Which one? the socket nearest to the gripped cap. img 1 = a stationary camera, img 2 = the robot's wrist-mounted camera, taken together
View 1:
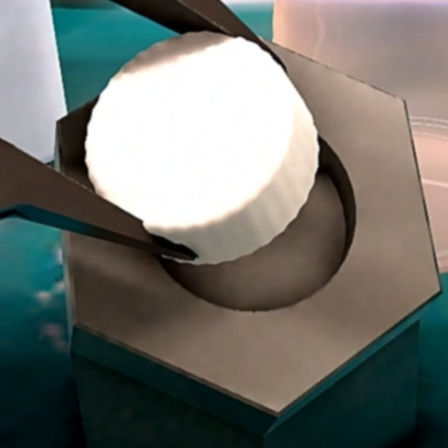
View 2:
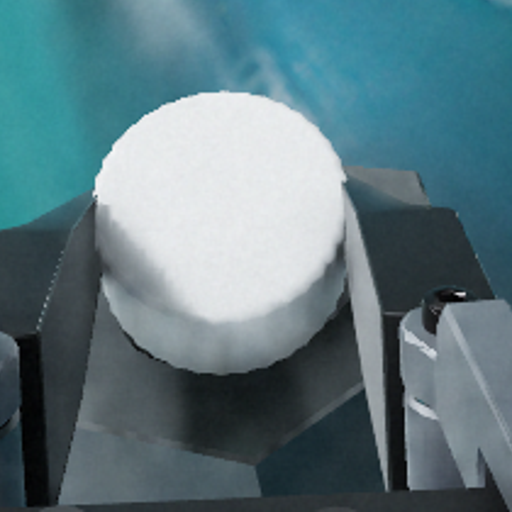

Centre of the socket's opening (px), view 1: (248, 205)
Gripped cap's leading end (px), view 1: (216, 164)
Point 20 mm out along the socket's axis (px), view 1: (267, 162)
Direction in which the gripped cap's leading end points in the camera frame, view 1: [0.32, 0.45, 0.84]
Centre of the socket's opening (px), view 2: (238, 278)
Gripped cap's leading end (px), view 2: (224, 251)
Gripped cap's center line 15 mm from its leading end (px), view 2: (219, 195)
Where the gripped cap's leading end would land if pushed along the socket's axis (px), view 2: (239, 310)
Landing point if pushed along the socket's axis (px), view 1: (209, 186)

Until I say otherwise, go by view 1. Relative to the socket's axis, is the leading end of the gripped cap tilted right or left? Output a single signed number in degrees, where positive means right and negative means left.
26.4

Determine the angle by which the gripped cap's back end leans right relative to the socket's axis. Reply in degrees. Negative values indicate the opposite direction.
-26.4

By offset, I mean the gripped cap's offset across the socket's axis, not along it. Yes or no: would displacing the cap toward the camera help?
Yes

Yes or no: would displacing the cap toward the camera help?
Yes
